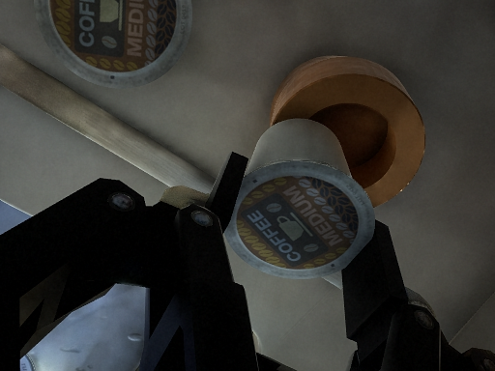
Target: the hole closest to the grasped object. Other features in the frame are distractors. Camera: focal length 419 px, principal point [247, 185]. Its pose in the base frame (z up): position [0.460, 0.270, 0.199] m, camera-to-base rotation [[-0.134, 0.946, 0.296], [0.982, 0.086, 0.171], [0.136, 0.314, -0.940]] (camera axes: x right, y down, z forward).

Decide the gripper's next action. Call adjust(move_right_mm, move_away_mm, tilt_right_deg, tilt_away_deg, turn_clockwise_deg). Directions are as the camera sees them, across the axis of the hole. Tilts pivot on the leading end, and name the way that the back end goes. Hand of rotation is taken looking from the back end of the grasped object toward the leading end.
adjust(19.2, -0.8, 0, -4, 0)
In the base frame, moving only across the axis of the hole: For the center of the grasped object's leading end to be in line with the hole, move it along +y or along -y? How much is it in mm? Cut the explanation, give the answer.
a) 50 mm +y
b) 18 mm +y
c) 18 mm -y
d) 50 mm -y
b
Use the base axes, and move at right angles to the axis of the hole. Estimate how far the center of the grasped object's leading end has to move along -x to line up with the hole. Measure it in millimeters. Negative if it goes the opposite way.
5
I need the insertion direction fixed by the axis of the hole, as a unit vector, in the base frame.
[-0.25, 0.22, -0.94]
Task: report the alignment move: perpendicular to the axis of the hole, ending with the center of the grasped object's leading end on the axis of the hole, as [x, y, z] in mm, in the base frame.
[-5.3, 17.6, 5.5]
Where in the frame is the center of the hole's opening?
[344, 150]
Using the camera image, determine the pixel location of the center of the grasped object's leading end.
[297, 157]
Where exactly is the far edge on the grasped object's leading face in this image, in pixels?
[301, 192]
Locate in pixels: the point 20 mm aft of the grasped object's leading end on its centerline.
[297, 184]
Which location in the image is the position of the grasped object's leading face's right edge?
[342, 153]
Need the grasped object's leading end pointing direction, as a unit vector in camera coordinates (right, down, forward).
[0.11, -0.57, 0.82]
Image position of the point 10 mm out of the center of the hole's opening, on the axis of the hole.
[346, 162]
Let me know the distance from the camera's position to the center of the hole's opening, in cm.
17.8 cm
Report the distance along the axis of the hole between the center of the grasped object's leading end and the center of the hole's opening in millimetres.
1 mm
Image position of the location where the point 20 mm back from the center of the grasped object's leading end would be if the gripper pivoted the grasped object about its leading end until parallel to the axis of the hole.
[296, 181]
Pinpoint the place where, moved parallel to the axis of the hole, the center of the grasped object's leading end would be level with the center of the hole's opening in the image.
[298, 155]
